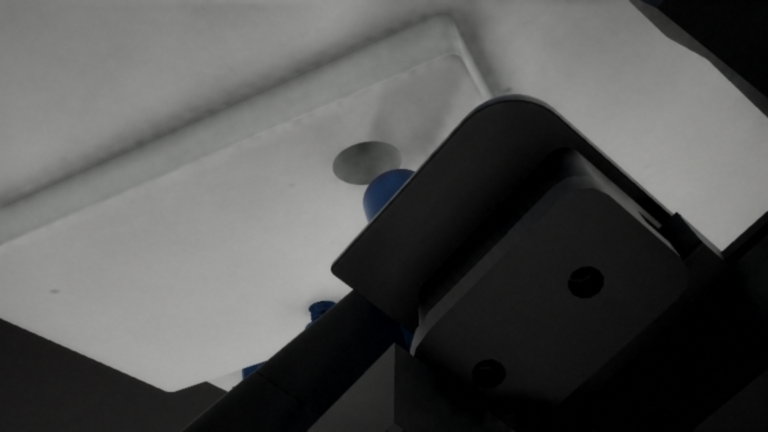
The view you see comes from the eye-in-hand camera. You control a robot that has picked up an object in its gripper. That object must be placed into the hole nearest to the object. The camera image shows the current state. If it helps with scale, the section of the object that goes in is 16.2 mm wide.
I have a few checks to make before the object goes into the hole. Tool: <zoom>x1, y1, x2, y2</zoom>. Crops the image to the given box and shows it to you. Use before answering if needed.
<zoom>260, 110, 470, 320</zoom>
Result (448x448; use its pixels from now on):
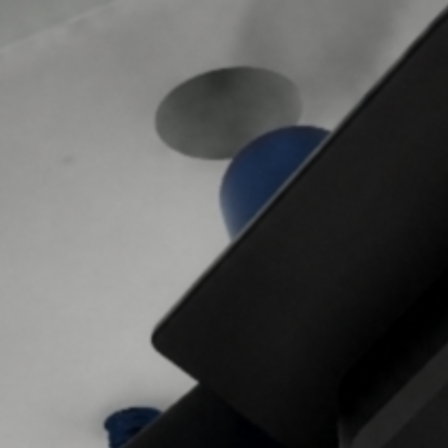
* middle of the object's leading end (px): x=292, y=189
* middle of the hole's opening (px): x=229, y=115
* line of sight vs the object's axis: 32.3 deg
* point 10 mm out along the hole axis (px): x=242, y=187
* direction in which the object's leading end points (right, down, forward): [-0.19, -0.51, 0.84]
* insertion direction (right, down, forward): [-0.15, -0.83, 0.54]
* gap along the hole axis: 12.6 mm
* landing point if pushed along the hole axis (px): x=274, y=98
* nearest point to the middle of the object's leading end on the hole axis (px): x=246, y=206

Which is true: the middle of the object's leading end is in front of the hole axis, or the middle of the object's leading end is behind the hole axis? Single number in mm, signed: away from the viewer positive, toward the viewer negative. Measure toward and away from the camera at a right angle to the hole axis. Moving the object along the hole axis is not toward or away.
-1.7

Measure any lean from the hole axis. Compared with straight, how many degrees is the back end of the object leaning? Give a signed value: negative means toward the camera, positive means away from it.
-24.4°

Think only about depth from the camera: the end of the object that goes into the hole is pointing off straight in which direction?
Away from the camera

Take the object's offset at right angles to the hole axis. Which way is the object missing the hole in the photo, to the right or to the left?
It's missing it to the right.

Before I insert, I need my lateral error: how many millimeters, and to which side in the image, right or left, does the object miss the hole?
5.2 mm, right

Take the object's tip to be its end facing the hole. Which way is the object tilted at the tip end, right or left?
Left

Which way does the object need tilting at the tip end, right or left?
Right
